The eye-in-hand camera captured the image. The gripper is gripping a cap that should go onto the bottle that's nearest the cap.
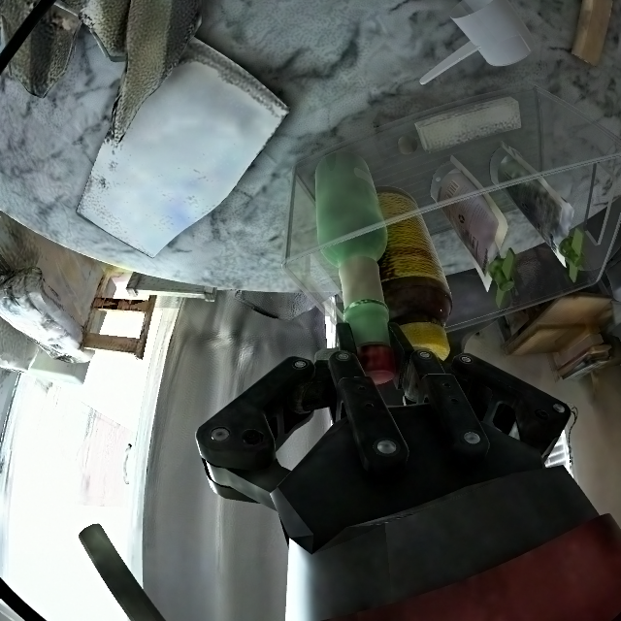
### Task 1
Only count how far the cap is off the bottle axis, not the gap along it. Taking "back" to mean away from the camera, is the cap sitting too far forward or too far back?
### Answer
too far forward
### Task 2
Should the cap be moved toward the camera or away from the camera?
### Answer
away from the camera
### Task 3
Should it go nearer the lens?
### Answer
No
